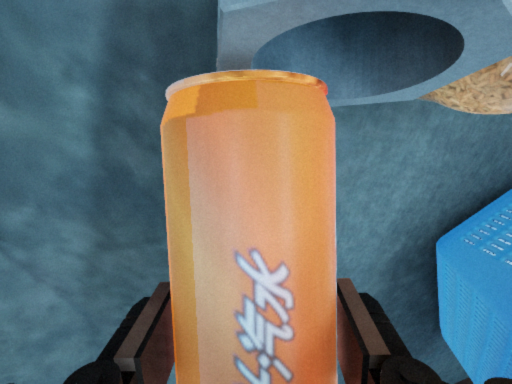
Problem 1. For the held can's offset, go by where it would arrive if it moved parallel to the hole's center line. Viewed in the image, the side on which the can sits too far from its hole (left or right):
Left

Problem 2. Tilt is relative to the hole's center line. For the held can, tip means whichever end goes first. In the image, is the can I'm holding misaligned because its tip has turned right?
No

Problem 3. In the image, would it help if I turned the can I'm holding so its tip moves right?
Yes

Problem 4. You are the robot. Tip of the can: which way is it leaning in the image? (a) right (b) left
b

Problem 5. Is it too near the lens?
No

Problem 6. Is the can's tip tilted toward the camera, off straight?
Yes.

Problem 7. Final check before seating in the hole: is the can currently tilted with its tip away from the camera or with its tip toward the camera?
It is tilted with its tip 6° toward the camera.

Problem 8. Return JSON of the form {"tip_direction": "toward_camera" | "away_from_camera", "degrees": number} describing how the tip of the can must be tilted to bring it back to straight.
{"tip_direction": "away_from_camera", "degrees": 6}
